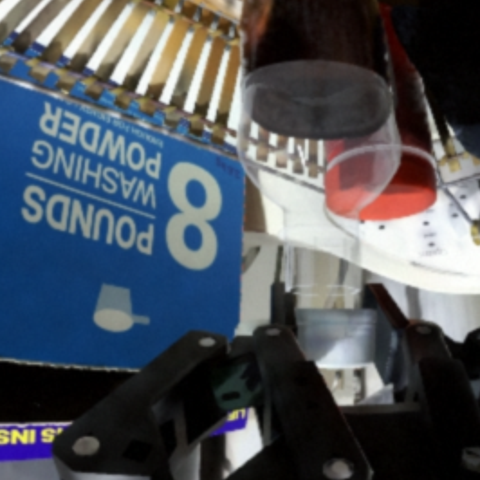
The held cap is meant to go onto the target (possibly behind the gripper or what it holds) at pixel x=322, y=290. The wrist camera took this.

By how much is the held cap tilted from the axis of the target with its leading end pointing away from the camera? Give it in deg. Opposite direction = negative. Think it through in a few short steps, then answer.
If it were straight, the held cap would be seen about 84° from end-on
It's seen about 88° from end-on
Its rear end leans 88 - 84 = 4° away from the camera, so its leading end points toward the camera
Answer: -4

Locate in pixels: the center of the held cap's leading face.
(332, 309)

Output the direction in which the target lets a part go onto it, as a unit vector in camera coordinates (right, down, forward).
[0.05, -0.96, 0.27]

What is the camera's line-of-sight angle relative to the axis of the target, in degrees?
82

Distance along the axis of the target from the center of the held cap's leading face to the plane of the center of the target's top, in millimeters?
5.6 mm

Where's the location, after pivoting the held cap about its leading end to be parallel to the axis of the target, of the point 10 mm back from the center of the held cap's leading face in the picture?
(332, 337)

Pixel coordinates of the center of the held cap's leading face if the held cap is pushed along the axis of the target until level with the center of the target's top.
(333, 294)
